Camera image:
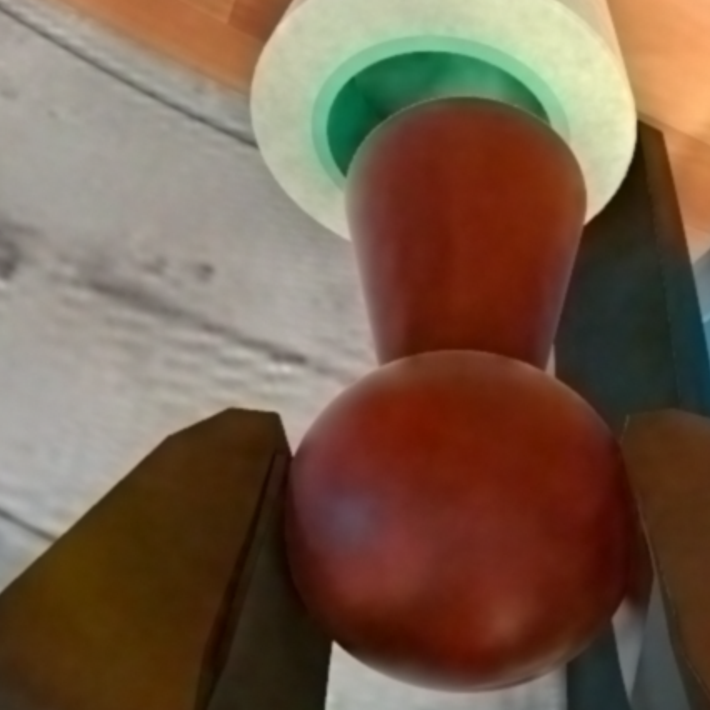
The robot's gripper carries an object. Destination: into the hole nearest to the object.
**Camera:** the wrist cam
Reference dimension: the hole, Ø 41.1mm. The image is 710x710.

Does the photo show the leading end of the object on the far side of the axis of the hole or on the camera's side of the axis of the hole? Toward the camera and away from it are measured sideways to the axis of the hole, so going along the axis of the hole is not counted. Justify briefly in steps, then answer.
Leading end at [465, 205], hole at [439, 147]
Gap along the axis ≈ 14.5 mm
Pushed straight in, it lands at [469, 146]
Its miss has a component of 4.7 px towards the camera
Scale that way ≈ 4.15 px/mm
Offset = 4.7 / 4.15 = 1.1 mm
Answer: Camera's side

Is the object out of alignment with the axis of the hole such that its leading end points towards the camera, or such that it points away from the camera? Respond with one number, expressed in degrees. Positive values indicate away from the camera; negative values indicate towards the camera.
+16

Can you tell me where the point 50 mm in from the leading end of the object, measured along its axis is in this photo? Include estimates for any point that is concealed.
[461, 471]

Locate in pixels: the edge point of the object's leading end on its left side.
[345, 192]

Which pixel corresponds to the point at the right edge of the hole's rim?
[552, 159]

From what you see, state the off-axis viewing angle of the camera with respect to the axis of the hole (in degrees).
42 deg

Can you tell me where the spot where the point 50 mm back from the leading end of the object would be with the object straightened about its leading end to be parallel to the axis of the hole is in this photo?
[446, 519]
